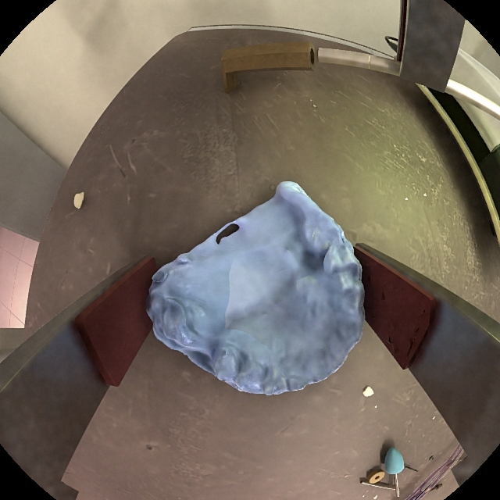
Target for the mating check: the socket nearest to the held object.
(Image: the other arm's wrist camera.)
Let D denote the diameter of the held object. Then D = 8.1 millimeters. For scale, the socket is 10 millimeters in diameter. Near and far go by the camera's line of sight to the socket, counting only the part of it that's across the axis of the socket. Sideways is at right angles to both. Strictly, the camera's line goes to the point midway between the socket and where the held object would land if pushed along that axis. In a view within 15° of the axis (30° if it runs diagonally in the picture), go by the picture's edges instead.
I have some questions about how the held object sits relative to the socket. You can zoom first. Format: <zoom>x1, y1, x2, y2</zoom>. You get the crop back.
<zoom>290, 10, 390, 110</zoom>
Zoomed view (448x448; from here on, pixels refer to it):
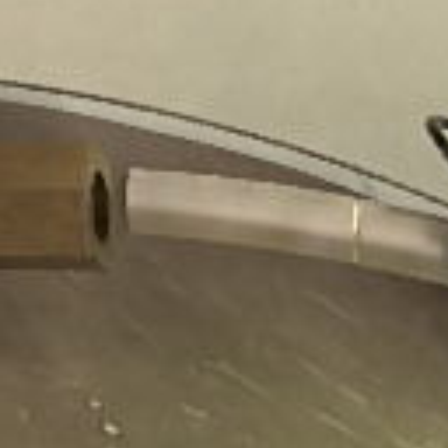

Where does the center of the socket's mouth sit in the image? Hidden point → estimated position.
(101, 208)

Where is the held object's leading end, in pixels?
(126, 200)

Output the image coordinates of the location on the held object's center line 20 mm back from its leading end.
(306, 221)

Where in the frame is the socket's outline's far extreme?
(109, 208)

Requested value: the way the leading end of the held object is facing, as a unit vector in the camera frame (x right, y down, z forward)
[-0.90, -0.27, 0.34]

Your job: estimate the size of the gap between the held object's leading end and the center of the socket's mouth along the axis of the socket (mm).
4.2

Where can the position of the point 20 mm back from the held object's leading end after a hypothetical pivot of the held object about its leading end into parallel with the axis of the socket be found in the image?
(306, 216)

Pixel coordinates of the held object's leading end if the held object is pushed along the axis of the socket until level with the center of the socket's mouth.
(89, 199)

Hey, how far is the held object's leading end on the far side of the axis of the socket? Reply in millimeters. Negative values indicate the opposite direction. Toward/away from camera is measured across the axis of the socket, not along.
-6.2

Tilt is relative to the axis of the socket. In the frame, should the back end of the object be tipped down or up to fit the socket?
up
